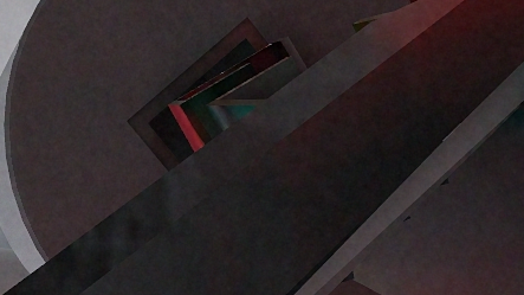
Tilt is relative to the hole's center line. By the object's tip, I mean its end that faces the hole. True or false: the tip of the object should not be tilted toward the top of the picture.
True
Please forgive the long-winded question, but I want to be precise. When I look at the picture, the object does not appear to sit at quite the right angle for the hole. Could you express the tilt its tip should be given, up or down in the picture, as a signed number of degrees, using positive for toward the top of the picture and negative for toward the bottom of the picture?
-5°
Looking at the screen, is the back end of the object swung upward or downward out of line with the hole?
downward
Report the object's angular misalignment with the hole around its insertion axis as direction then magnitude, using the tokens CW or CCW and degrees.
CW 10
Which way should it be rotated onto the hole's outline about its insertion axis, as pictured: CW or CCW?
CCW
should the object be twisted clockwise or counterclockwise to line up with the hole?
counterclockwise
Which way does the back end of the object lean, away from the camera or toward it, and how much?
Toward the camera, 7 degrees.
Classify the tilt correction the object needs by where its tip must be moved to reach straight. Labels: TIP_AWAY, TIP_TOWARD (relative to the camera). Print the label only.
TIP_TOWARD
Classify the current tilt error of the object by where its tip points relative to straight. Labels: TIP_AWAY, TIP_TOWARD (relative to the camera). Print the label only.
TIP_AWAY
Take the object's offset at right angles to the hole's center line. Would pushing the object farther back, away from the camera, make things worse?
Yes
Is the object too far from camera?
Yes
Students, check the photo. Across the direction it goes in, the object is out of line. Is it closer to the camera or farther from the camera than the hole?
Farther
